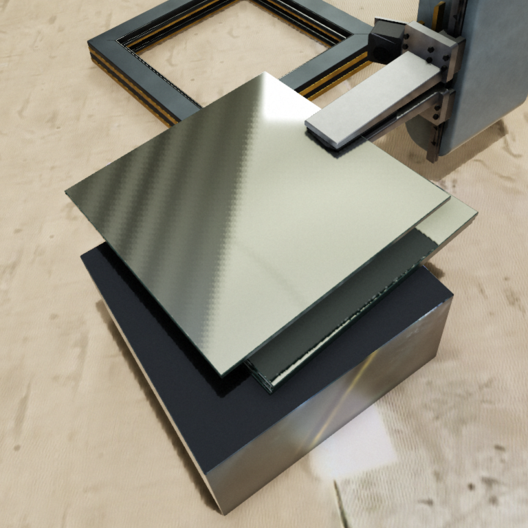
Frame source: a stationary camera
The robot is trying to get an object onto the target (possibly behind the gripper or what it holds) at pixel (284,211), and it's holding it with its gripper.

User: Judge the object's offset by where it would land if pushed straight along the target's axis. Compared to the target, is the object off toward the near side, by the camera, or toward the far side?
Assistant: Toward the near side, 2.9 mm.
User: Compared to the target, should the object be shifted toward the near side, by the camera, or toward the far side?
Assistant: Toward the far side, 2.9 mm.
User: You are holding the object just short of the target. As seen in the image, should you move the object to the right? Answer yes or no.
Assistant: Yes
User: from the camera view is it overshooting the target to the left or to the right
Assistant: to the left
